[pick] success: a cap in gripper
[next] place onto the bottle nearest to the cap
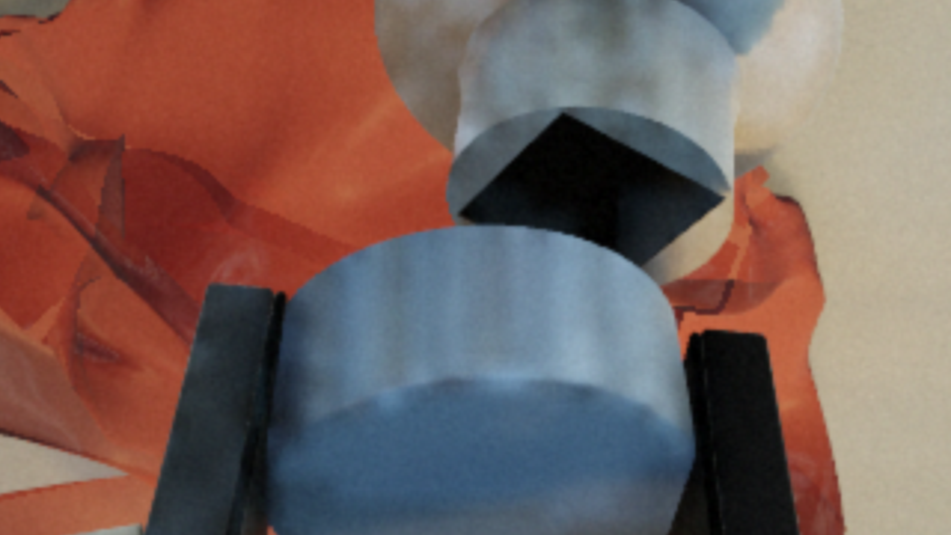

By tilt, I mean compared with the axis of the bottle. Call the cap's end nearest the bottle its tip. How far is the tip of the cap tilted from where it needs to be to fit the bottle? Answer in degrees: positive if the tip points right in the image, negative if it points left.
-9.7°
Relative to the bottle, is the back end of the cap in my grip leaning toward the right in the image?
Yes
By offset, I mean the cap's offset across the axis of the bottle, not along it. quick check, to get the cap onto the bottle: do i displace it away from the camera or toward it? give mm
away from the camera, 1.5 mm
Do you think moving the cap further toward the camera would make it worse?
Yes
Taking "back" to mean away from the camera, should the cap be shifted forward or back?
back
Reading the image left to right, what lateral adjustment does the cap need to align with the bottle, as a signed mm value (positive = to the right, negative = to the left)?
+9.8 mm
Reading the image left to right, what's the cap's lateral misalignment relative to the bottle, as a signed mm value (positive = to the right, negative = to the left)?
-9.8 mm
